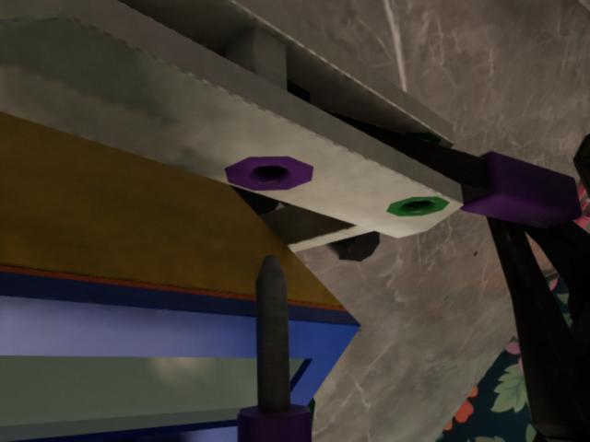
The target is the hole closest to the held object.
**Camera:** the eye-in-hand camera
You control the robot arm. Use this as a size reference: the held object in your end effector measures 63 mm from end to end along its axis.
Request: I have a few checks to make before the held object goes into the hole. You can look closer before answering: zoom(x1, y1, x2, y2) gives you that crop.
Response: zoom(130, 80, 480, 430)
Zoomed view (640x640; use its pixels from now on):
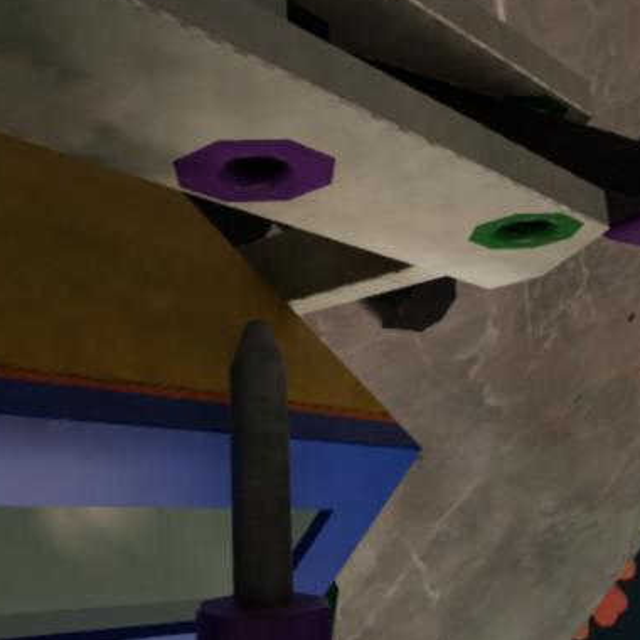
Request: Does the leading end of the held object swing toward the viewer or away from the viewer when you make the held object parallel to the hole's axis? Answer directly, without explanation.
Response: away
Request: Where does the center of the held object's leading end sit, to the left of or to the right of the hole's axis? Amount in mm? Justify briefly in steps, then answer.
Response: Leading end at [257, 320], hole at [255, 173]
Gap along the axis ≈ 16.0 mm
Pushed straight in, it lands at [254, 179]
Its miss has a component of 1.0 px to the left
Scale that way ≈ 9.19 px/mm
Offset = 1.0 / 9.19 = 0.1 mm
Answer: 0.1 mm left
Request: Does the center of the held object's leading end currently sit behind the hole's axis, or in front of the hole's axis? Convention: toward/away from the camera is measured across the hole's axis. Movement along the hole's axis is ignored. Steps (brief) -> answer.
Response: Leading end at [257, 320], hole at [255, 173]
Gap along the axis ≈ 16.0 mm
Pushed straight in, it lands at [254, 179]
Its miss has a component of 6.3 px away from the viewer
Scale that way ≈ 3.56 px/mm
Offset = 6.3 / 3.56 = 1.8 mm
Answer: behind
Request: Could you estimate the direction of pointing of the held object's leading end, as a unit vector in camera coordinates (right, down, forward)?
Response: [-0.03, -0.98, 0.17]
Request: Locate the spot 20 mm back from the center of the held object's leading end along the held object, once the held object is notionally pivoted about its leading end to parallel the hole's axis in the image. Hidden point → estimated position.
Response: [261, 519]
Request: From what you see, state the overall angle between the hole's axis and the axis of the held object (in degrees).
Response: 8
